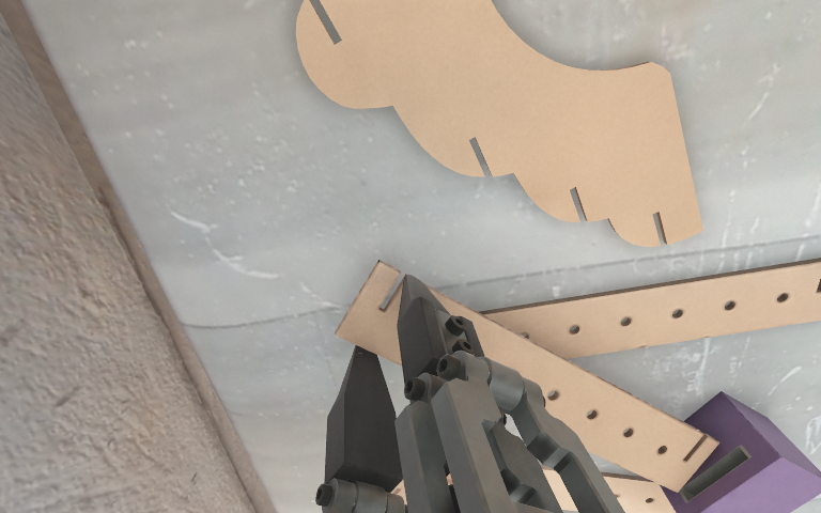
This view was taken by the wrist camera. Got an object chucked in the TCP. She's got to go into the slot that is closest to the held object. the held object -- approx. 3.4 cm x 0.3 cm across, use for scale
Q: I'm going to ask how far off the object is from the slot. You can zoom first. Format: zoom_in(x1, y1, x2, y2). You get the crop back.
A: zoom_in(501, 193, 821, 513)
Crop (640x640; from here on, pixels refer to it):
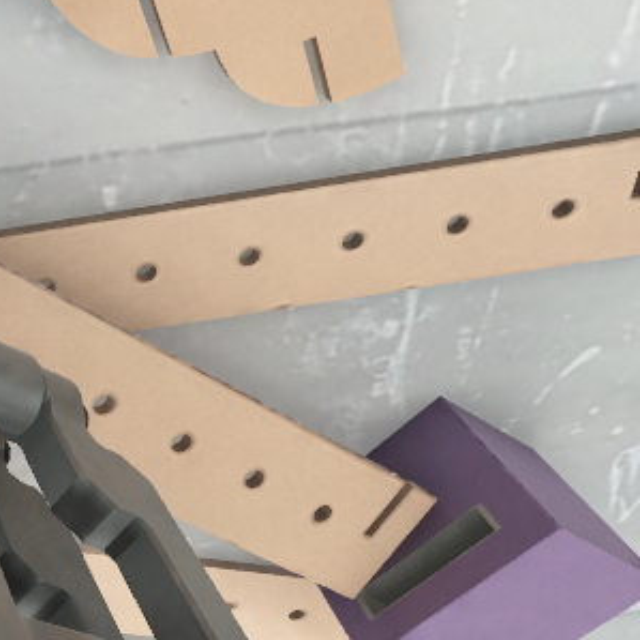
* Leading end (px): (390, 545)
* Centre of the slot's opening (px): (423, 563)
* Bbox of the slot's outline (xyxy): [358, 507, 495, 616]
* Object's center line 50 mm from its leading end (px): (253, 477)
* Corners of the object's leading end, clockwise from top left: (428, 490), (438, 499), (352, 599), (344, 590)
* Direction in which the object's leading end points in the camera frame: [0.84, 0.46, 0.28]
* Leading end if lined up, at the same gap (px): (414, 558)
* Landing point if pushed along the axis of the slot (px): (399, 550)
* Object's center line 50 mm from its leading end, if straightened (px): (252, 479)
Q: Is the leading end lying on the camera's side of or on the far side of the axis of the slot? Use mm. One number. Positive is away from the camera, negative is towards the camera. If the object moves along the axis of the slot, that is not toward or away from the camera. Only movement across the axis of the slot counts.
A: 6.4
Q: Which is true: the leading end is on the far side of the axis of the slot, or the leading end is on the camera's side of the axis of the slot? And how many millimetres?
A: Far side, 6.4 mm
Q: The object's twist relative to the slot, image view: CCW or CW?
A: CCW
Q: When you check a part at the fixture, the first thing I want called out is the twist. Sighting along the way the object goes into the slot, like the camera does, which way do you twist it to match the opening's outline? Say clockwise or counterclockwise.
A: clockwise
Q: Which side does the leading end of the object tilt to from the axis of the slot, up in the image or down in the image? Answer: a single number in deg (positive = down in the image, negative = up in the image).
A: 0
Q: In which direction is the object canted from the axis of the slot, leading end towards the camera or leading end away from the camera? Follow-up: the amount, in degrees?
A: 0°
